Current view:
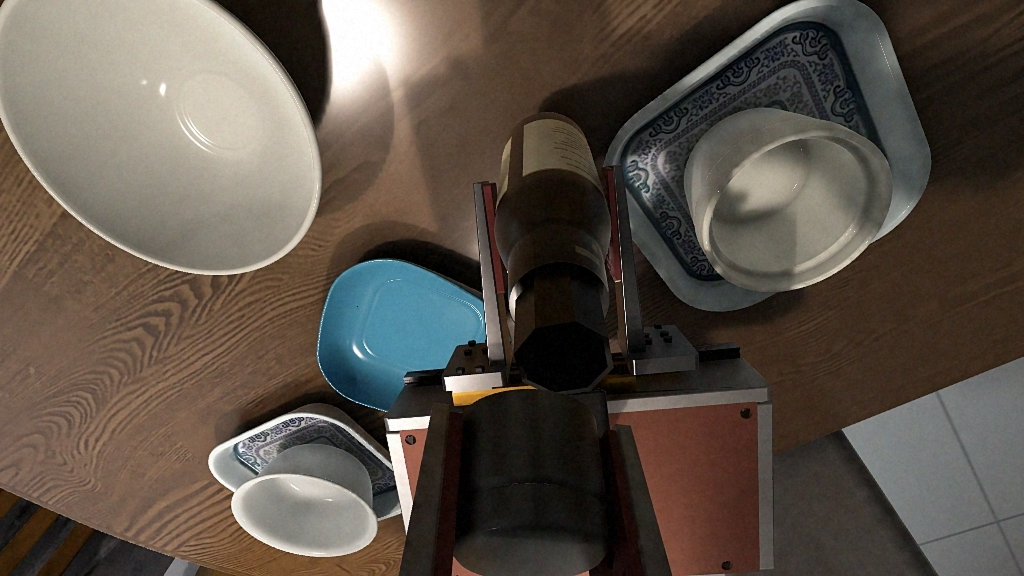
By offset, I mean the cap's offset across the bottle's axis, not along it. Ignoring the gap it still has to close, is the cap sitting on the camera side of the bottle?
No
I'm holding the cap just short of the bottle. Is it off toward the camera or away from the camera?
It's off away from the camera.
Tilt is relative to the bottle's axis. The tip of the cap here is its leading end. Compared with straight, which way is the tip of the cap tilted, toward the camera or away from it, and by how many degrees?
Toward the camera, 10°
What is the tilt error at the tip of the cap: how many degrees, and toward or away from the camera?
10° toward the camera
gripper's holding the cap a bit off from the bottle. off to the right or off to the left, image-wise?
to the left
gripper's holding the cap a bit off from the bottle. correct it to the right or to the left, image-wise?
to the right
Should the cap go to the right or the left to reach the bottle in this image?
The right
